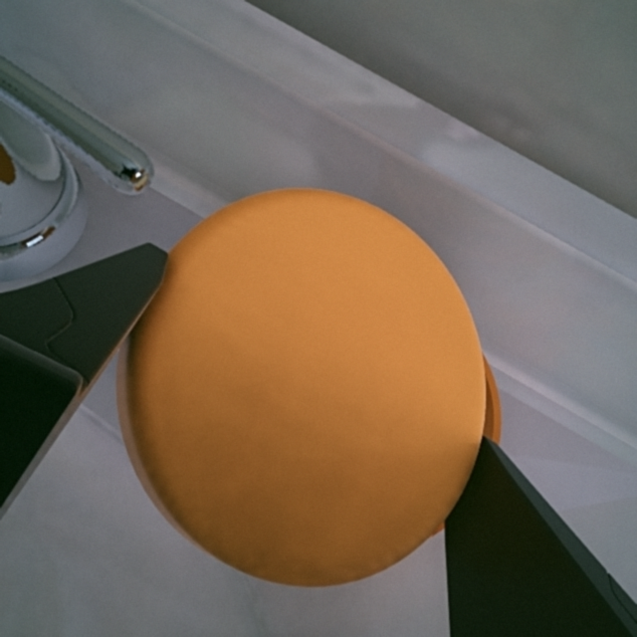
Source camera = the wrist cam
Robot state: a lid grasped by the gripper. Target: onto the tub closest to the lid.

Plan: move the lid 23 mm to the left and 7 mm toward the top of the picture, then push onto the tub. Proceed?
Not yet. That move goes the wrong way. Tilt the lid's rear end 16 degrees to the left and 12 degrees toward the top of the picture, pivoting on its lower end. Move the lid 23 mm to the right and 7 mm toward the top of the picture. Then guide it straight on.
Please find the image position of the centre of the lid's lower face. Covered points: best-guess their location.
[305, 382]
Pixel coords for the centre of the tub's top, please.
[375, 398]
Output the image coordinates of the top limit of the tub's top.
[370, 278]
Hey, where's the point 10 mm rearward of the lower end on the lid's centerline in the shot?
[329, 378]
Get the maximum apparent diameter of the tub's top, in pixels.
273 px
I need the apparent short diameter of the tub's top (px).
248 px
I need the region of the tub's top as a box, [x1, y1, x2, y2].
[241, 280, 501, 539]
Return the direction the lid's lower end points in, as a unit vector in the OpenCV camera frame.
[-0.45, 0.16, 0.88]
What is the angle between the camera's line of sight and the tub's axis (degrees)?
23 degrees
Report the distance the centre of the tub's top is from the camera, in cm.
16.5 cm
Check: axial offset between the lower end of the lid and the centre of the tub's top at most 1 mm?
no
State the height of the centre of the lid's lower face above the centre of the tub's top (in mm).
31 mm
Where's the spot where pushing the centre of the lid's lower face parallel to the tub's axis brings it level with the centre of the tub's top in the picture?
[284, 422]
